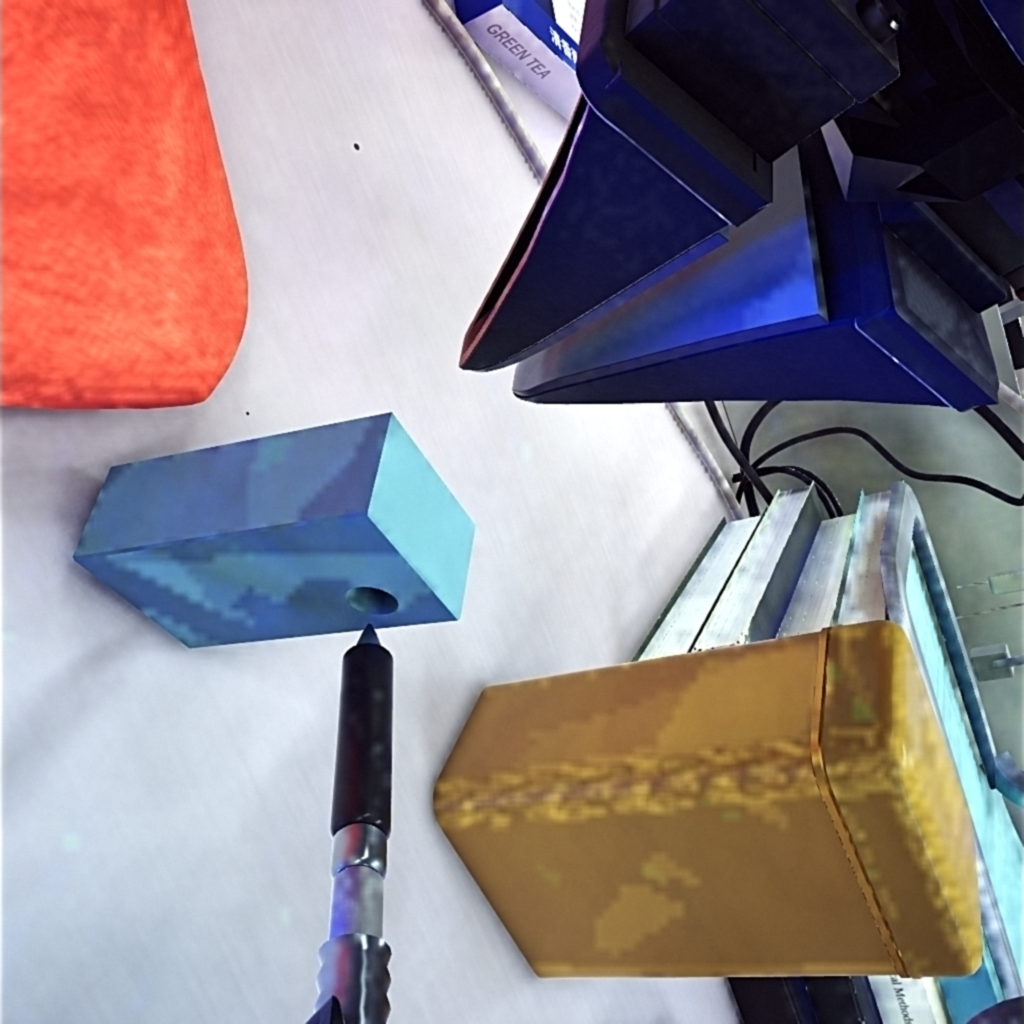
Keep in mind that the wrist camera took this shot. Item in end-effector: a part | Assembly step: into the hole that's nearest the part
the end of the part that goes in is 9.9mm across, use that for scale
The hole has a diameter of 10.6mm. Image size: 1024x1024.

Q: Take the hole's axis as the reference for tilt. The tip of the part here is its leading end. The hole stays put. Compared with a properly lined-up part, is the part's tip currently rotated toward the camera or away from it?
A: The tip is rotated 22° away from the camera.
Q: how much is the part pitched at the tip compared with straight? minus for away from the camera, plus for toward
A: -22°
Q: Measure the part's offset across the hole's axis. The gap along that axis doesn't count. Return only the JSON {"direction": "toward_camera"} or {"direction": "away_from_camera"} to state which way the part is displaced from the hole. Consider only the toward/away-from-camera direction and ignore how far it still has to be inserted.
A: {"direction": "away_from_camera"}
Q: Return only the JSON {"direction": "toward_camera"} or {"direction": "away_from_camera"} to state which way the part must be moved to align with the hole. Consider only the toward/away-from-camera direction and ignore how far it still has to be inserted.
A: {"direction": "toward_camera"}
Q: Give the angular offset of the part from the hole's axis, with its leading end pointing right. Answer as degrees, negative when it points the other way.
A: -7
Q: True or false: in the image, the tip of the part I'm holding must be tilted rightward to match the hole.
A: True
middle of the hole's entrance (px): (371, 601)
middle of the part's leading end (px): (369, 625)
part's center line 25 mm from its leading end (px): (365, 715)
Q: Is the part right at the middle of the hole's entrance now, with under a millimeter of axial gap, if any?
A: yes
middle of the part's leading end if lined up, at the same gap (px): (371, 604)
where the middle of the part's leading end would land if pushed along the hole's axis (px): (370, 622)
